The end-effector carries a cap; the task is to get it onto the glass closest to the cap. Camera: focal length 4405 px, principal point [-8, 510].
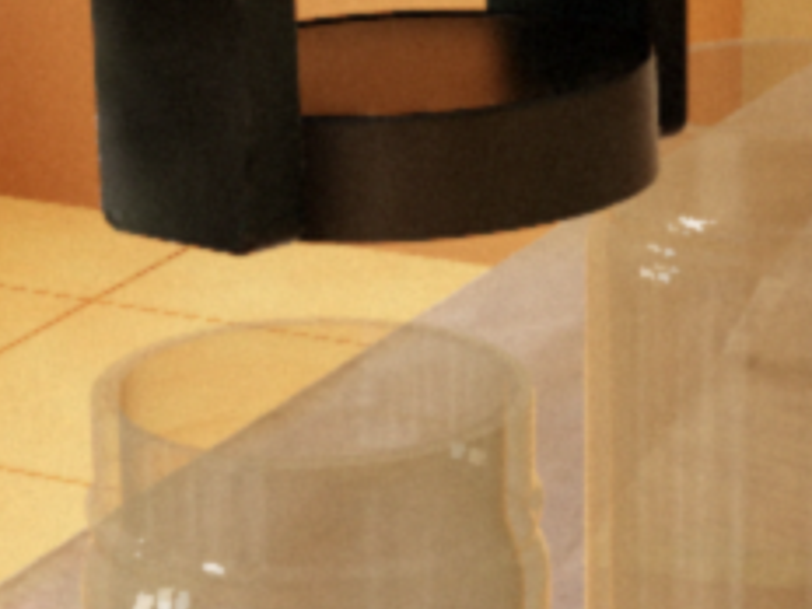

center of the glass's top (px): [311, 388]
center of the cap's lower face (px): [401, 181]
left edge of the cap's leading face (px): [145, 196]
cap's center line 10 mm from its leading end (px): [396, 81]
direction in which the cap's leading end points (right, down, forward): [0.08, 0.95, 0.29]
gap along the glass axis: 21.4 mm
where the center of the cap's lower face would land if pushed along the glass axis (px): [404, 385]
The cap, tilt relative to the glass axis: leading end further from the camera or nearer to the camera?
nearer
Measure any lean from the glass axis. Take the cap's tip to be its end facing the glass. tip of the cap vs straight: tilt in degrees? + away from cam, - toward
-4°
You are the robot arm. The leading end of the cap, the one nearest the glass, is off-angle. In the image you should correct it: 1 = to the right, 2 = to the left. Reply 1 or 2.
2
